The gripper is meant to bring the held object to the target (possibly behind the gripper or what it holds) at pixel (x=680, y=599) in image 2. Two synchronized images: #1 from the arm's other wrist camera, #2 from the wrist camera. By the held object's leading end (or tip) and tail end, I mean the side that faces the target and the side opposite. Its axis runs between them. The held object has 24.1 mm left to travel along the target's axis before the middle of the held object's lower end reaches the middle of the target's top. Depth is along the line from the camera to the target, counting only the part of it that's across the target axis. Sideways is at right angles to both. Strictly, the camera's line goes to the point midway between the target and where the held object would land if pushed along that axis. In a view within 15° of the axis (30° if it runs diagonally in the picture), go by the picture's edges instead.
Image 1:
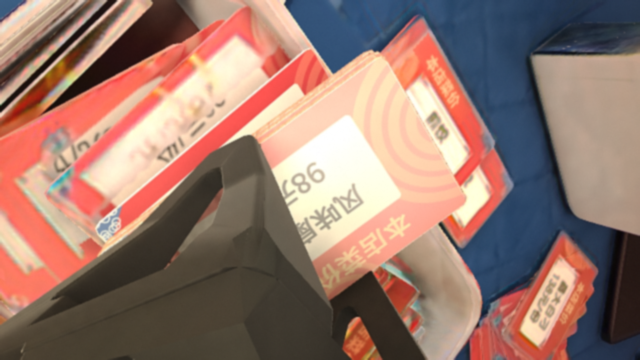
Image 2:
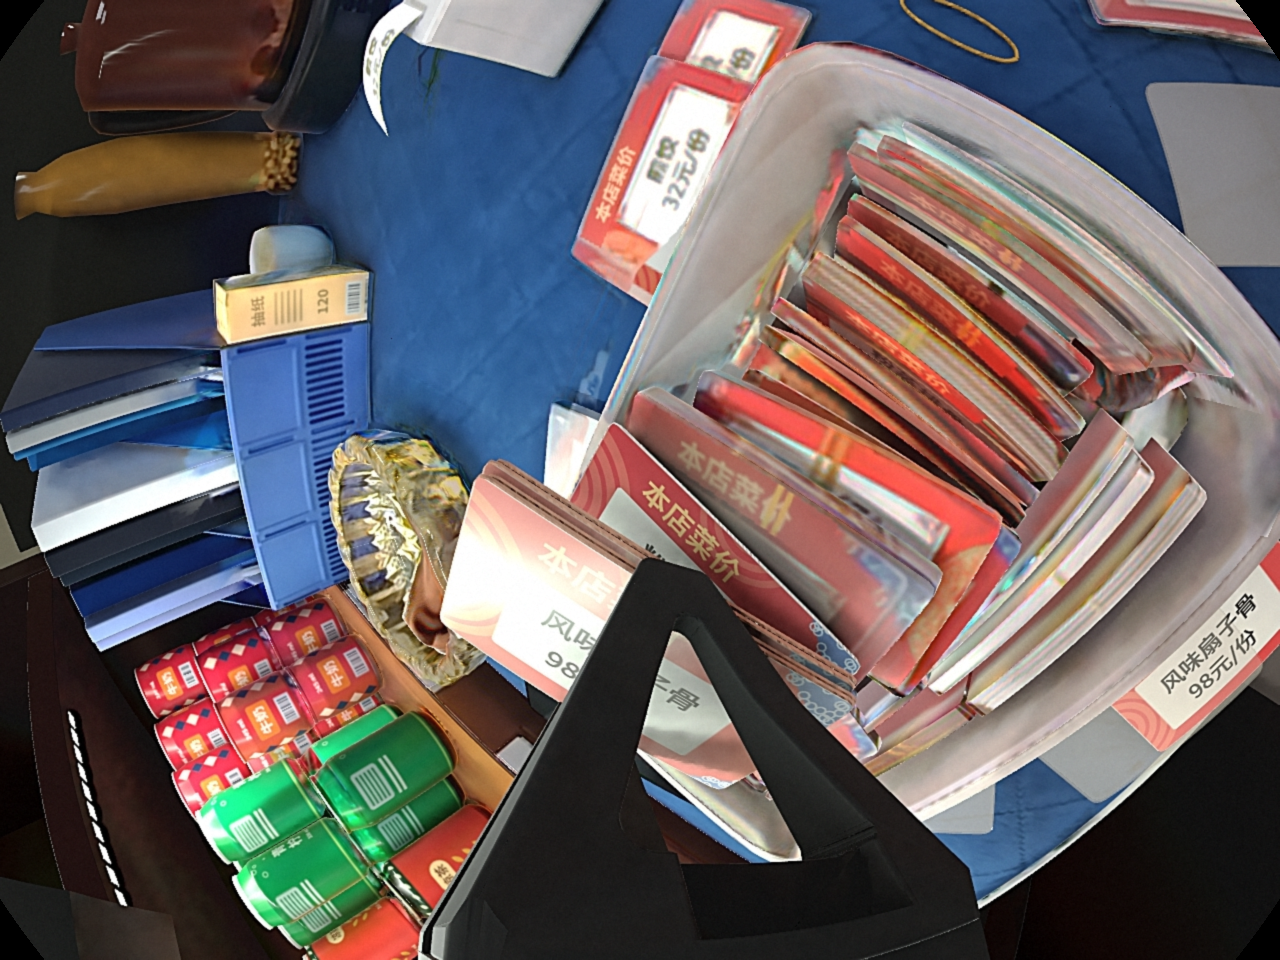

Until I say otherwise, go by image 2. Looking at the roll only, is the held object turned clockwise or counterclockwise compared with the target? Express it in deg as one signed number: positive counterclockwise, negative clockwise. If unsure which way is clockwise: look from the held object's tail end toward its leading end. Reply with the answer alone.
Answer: 2

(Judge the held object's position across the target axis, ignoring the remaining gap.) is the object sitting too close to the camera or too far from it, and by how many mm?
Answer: too close to the camera, 1 mm

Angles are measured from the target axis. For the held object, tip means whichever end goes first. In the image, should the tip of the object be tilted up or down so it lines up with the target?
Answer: down

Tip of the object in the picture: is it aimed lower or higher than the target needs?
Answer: higher

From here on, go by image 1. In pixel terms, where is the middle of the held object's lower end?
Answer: [291, 215]

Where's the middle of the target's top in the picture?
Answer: [256, 193]

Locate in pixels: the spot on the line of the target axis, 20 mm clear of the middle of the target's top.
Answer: [285, 208]

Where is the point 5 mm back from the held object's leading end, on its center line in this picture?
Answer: [296, 224]

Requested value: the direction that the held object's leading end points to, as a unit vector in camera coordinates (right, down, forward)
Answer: [-0.28, -0.41, 0.87]

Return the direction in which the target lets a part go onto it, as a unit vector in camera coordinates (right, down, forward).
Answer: [-0.52, -0.21, 0.83]

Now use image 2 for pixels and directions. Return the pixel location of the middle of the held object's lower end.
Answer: [630, 644]

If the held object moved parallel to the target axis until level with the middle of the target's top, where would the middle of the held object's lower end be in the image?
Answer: [684, 599]

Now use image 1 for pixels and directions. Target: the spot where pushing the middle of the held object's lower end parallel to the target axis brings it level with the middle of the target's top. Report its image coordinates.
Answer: [257, 197]

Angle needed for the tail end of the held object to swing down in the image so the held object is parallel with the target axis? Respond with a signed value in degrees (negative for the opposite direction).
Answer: -17
